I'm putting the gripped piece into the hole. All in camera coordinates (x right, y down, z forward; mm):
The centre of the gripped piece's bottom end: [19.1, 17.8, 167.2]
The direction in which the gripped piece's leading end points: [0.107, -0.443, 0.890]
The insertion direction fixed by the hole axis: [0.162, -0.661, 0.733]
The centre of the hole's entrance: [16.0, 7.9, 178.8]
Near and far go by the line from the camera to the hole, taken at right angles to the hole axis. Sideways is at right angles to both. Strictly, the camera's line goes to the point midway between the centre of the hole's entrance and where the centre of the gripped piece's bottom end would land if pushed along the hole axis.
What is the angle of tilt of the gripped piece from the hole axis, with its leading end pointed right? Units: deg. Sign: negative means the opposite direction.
-3

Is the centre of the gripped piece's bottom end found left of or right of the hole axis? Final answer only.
Right

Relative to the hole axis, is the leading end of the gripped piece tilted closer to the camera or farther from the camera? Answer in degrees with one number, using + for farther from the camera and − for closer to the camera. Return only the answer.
+16
